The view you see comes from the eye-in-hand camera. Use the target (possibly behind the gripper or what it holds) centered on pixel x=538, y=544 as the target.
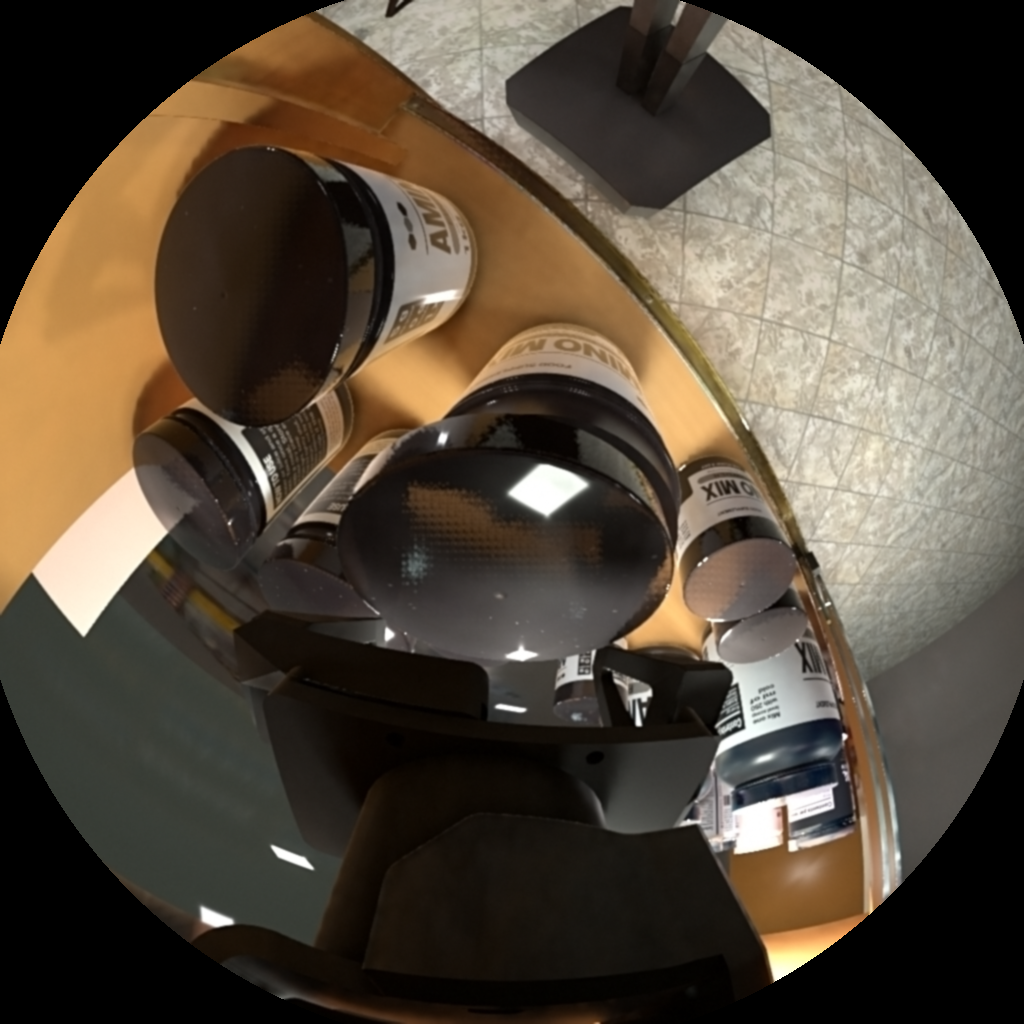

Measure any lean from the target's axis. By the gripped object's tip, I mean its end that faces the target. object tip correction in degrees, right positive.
6
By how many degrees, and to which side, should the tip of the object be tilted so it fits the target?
6° to the right
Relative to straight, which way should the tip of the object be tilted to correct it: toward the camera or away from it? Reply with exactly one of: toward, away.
away
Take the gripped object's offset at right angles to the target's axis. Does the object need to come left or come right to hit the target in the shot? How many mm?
Right, 12.4 mm
